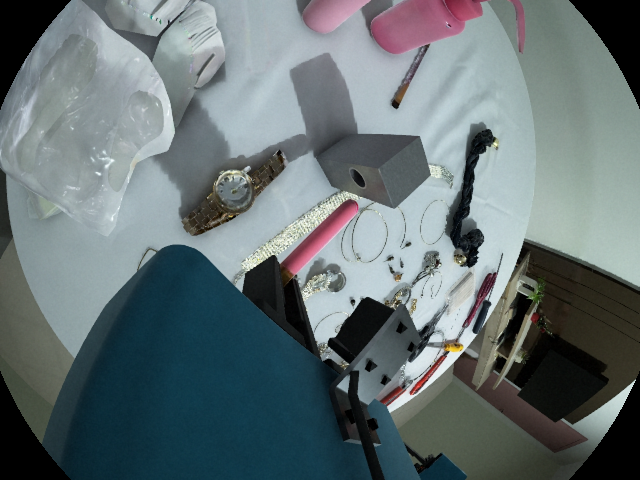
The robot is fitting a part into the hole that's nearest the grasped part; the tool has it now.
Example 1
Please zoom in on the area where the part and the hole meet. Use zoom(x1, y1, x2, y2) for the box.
zoom(280, 140, 400, 260)
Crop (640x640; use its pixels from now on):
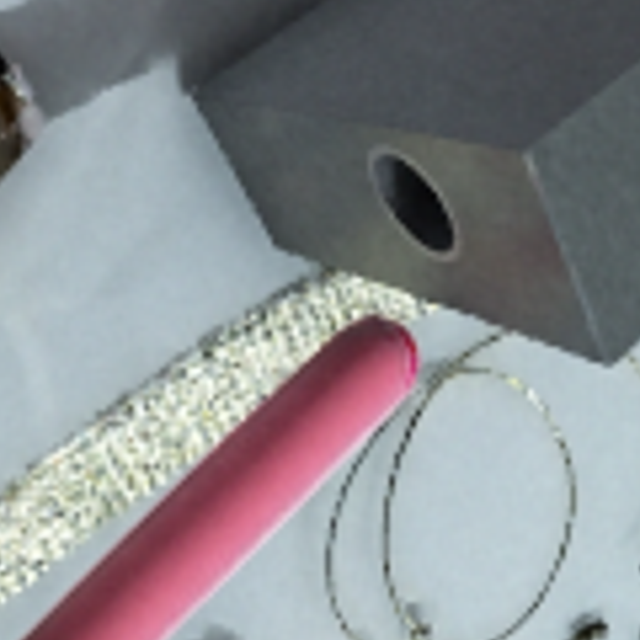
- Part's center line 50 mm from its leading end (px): (151, 582)

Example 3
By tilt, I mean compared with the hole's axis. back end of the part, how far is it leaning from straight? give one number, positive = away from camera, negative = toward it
-8°
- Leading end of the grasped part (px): (403, 332)
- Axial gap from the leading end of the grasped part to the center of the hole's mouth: 8.0 mm
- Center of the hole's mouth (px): (414, 204)
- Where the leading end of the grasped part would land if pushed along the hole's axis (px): (444, 299)

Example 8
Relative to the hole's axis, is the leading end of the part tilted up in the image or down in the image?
Up

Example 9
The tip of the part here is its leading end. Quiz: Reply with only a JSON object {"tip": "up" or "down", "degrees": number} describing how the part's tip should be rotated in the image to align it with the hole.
{"tip": "down", "degrees": 4}

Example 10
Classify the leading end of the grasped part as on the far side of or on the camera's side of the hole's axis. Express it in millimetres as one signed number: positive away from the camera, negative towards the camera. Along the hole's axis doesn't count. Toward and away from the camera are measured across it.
12.0

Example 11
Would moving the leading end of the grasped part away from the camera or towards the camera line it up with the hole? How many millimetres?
Towards, 12.0 mm

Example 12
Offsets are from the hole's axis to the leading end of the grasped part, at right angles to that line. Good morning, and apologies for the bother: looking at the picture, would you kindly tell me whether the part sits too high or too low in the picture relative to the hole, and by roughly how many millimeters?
Too low, by 12.5 mm
